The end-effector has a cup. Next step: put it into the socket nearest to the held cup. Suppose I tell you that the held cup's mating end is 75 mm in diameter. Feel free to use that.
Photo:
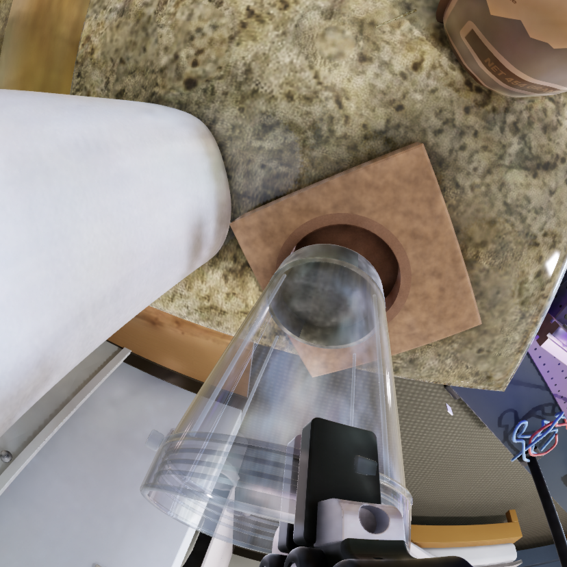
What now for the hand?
Swing the cup's rear end 11° closer to the camera, pivoting on its leading end. Move the cup 8 mm right and 3 mm closer to the camera. Then push it straight in.
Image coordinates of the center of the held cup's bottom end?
(329, 287)
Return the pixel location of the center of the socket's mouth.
(342, 280)
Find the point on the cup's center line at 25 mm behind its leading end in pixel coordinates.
(323, 312)
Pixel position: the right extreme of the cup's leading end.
(379, 298)
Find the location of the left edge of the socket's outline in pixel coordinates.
(286, 266)
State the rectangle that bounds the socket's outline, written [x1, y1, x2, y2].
[286, 224, 400, 328]
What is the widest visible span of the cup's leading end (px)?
104
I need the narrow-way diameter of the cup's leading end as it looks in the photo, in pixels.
81
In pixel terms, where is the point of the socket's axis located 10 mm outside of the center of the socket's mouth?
(341, 286)
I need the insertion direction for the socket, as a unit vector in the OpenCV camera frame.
[0.09, -0.25, 0.97]
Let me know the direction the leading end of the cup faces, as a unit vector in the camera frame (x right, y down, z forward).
[0.11, -0.43, 0.89]
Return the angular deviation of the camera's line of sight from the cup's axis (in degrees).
38
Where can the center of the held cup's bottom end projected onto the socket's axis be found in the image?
(341, 286)
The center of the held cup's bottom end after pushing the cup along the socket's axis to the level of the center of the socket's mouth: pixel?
(330, 281)
